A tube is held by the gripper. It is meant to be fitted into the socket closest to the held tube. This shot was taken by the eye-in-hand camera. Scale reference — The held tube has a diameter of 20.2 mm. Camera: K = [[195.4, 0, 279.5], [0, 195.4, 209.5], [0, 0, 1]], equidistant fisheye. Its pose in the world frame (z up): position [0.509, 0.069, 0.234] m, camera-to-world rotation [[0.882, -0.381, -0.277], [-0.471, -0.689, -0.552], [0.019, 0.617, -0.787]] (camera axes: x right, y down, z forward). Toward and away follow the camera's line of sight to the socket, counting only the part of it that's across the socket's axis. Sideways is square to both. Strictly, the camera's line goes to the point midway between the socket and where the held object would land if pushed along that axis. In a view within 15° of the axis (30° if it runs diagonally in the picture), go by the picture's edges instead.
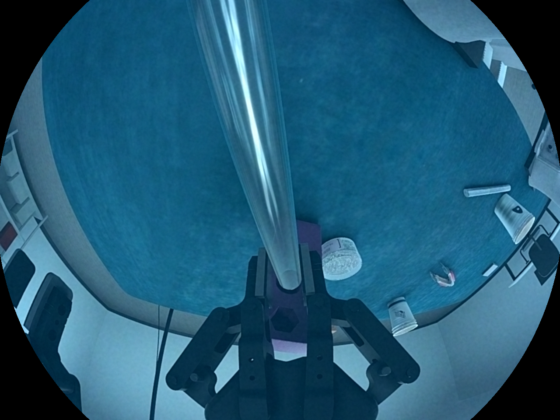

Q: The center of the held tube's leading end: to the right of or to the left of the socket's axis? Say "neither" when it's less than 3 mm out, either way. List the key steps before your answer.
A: Leading end at (290, 279), socket at (289, 282)
Gap along the axis ≈ 5.6 mm
Pushed straight in, it lands at (288, 282)
Its miss has a component of 0.3 px to the left
Scale that way ≈ 1.09 px/mm
Offset = 0.3 / 1.09 = 0.3 mm
=> neither
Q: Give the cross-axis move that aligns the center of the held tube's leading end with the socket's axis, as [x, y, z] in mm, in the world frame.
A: [0.3, -0.3, -0.4]
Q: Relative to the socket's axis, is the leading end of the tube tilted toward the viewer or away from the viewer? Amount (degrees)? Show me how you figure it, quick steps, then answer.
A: Leading end at (290, 279)
50 mm back along its center line: (284, 254)
If it were straight, that would be at (306, 242)
The difference has a component of 16.5 px toward the viewer
At about 1.06 px/mm, that's 16.5 / 1.06 = 15.6 mm
Its rear end leans asin(15.6 / 50) = 18° that way, so its leading end points away from the viewer
=> away, 18 degrees
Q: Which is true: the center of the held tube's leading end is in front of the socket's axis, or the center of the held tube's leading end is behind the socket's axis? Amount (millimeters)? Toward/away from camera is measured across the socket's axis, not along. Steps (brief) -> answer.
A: Leading end at (290, 279), socket at (289, 282)
Gap along the axis ≈ 5.6 mm
Pushed straight in, it lands at (288, 282)
Its miss has a component of 0.5 px toward the viewer
Scale that way ≈ 0.9 px/mm
Offset = 0.5 / 0.9 = 0.6 mm
=> in front, 0.6 mm
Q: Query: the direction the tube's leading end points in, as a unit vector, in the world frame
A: [-0.34, -0.92, -0.21]
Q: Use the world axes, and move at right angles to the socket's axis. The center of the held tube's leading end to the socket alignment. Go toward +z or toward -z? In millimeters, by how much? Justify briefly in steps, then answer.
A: Move to the right ≈ 0.2 mm, along [0.72, -0.58, 0.39]
Move away from the viewer ≈ 0.5 mm, along [0.30, -0.25, -0.92]
z: 0.2 × 0.39 + 0.5 × -0.92 = -0.4 mm
=> -z, 0.4 mm
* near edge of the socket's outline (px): (284, 292)
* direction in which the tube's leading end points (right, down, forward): [0.12, 0.63, 0.76]
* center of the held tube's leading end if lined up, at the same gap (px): (290, 278)
